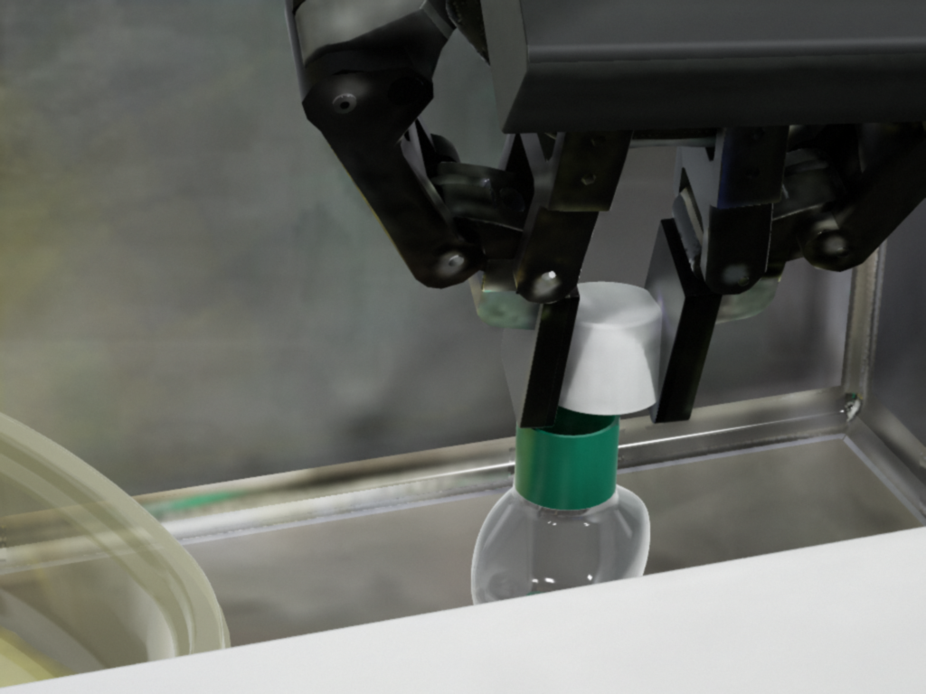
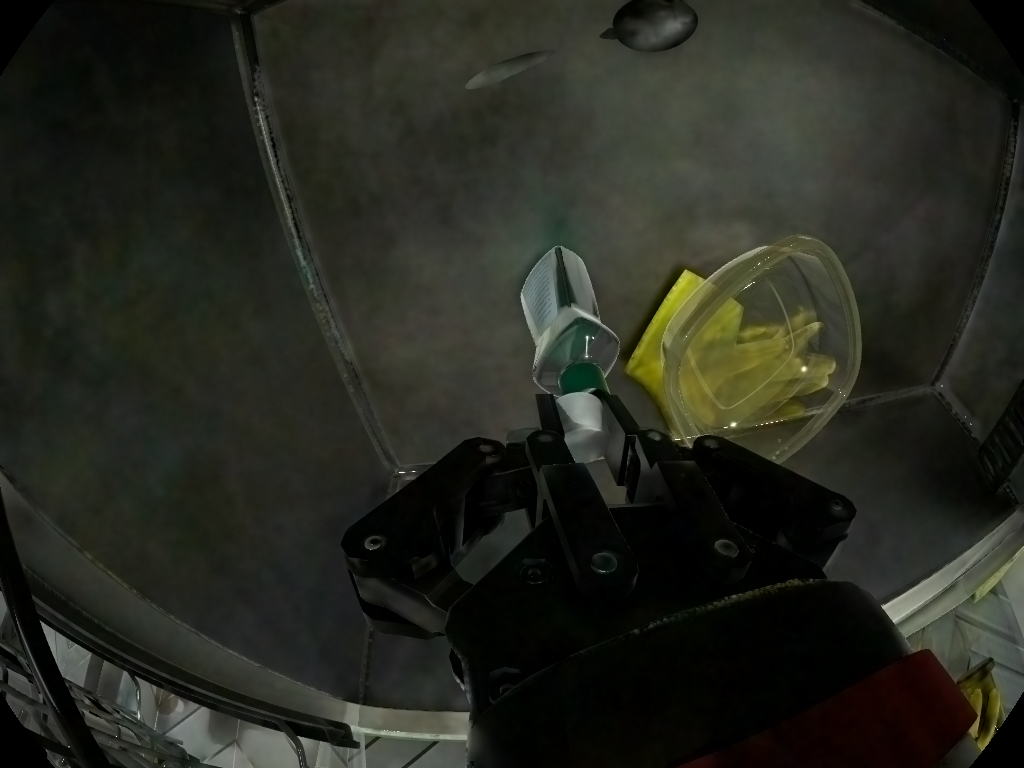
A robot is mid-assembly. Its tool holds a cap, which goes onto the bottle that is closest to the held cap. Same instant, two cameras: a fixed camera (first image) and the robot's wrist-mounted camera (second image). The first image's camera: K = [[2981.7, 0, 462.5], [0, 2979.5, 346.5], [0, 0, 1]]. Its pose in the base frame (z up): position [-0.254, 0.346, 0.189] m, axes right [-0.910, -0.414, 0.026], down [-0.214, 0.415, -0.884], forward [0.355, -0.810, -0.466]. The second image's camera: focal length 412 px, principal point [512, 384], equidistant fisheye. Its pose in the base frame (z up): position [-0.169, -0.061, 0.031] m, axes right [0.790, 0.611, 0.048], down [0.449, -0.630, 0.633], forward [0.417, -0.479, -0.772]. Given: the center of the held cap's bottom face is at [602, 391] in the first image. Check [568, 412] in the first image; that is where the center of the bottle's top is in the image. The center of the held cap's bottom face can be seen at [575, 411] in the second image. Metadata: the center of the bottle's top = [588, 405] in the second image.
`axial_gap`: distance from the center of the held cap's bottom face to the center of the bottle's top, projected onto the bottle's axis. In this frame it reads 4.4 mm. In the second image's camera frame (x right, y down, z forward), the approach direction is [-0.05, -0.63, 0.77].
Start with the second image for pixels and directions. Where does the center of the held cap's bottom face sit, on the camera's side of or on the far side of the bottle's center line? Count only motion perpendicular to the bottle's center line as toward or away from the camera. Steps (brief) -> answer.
The second image: leading end at [575, 411], bottle at [588, 405]
The first image: leading end at [602, 391], bottle at [568, 412]
Let g be the gap along the axis, d the offset away from the second image's camera, and s the offset to the right in the second image
s ≈ -6.0 mm
In the second image it looks 1.2 mm out along the axis: 0.7 g + 0.72 d + 0.02 s = 1.2
In the first image it looks 6.4 mm across the axis (right is positive): -0.55 d - 0.84 s = 6.4
Solving: g = 4.4 mm, d = -2.5 mm
So: camera's side

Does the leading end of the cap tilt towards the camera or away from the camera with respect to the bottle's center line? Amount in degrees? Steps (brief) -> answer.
Leading end at [575, 411]
10 mm back along its center line: [578, 430]
If it were straight, that would be at [579, 429]
The difference has a component of 1.2 px away from the camera
At about 1.73 px/mm, that's 1.2 / 1.73 = 0.7 mm
Its rear end leans asin(0.7 / 10) = 4° that way, so its leading end points towards the camera
So: 4° towards
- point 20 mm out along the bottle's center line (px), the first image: [572, 321]
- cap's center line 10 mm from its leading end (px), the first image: [604, 343]
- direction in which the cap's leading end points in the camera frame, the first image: [-0.02, 0.92, 0.40]
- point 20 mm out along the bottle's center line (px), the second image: [597, 439]
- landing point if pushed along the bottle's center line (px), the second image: [573, 404]
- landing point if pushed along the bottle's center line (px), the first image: [601, 410]

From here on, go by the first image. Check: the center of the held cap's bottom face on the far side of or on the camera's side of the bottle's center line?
far side

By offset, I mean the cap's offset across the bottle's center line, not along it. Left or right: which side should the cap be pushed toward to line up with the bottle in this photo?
left
